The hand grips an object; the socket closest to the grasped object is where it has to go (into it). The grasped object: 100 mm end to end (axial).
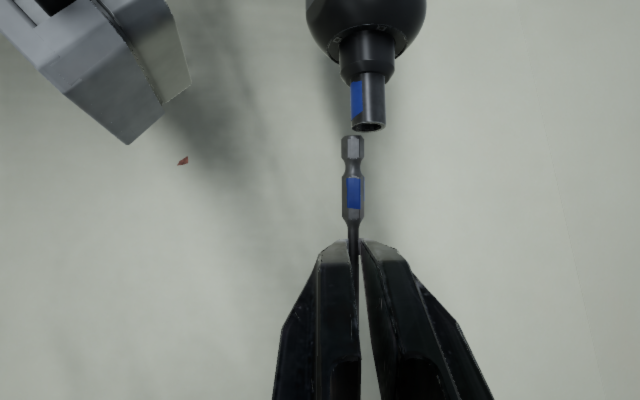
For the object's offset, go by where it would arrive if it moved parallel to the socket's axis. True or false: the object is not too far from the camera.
False
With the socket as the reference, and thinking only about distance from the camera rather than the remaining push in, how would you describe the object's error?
Further from the camera than the target
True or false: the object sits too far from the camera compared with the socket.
True
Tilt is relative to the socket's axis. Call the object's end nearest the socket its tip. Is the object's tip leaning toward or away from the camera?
It's leaning toward the camera.
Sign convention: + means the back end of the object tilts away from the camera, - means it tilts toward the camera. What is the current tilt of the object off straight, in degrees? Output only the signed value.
+13
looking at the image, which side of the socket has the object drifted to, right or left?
left
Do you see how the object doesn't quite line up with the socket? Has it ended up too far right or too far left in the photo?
It's ended up too far left.
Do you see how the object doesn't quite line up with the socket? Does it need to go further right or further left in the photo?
It needs to go further right.
